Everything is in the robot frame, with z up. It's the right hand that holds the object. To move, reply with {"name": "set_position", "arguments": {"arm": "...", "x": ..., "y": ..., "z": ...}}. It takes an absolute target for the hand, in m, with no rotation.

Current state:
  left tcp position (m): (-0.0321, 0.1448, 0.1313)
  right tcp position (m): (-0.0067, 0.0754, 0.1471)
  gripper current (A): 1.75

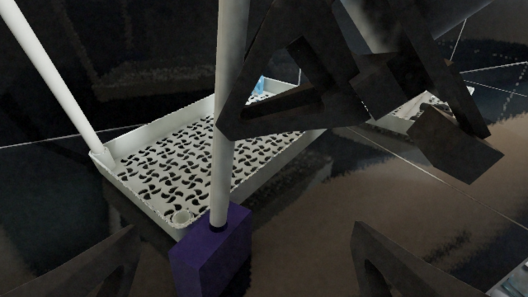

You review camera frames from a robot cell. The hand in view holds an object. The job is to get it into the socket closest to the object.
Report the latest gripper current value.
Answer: 1.75 A
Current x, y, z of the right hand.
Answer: (-0.0067, 0.0754, 0.1471)
